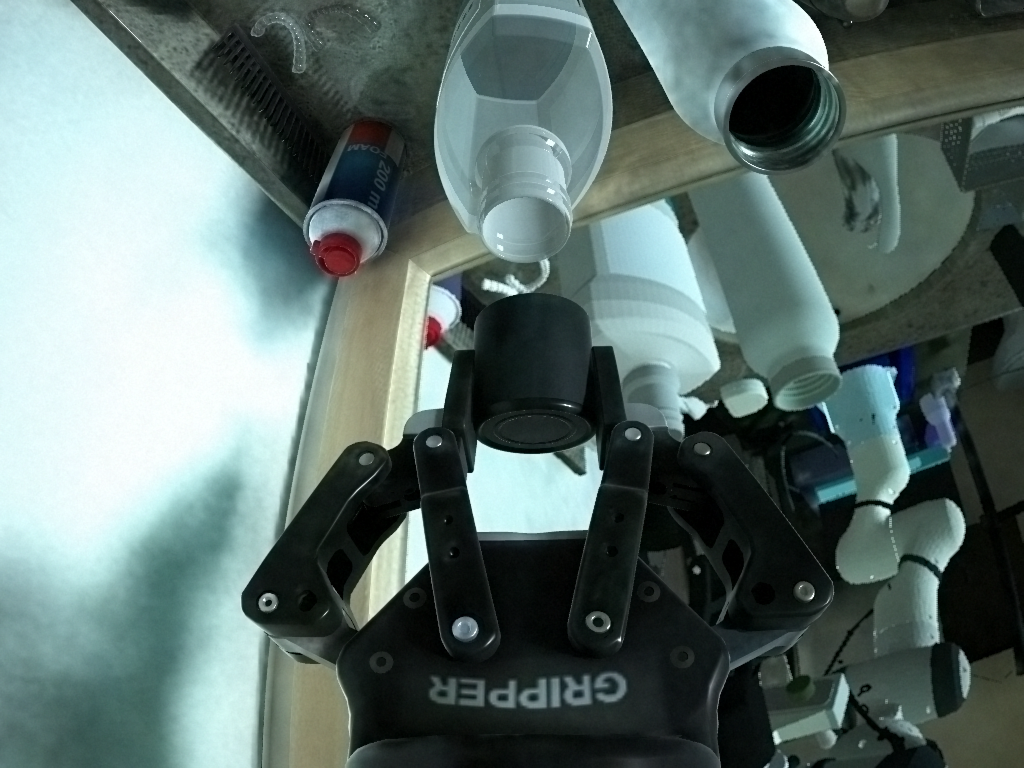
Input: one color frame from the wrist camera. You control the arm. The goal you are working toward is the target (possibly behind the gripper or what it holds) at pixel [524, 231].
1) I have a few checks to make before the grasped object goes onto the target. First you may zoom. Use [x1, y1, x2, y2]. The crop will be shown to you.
[400, 160, 750, 510]
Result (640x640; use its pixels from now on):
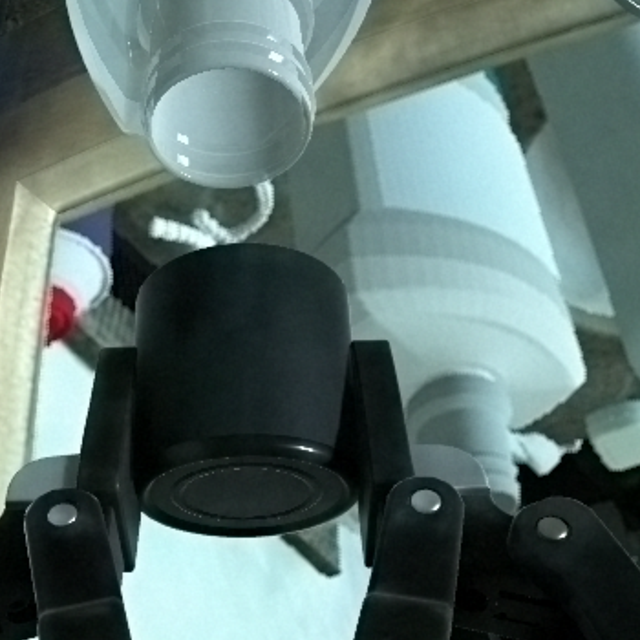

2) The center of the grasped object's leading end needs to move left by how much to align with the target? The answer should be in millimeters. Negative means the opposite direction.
1.4

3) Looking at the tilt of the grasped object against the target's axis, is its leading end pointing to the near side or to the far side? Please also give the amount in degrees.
5° to the near side

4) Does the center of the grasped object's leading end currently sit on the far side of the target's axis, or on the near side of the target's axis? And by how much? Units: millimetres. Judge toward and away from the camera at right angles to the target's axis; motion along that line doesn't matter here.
16.8 mm to the far side

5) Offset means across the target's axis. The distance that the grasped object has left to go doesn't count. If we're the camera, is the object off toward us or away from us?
away from us

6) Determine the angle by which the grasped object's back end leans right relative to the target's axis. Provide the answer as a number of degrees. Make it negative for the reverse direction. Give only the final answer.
-1
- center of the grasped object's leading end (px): (242, 305)
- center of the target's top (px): (228, 130)
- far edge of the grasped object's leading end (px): (244, 360)
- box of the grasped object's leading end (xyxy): [136, 241, 348, 359]
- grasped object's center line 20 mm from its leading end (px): (244, 395)
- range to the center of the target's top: 20.1 cm
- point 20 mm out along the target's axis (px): (230, 198)
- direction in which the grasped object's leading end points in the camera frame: [0.00, -0.88, 0.47]
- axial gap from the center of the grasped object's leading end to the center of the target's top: 32.7 mm
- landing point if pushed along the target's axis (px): (237, 188)
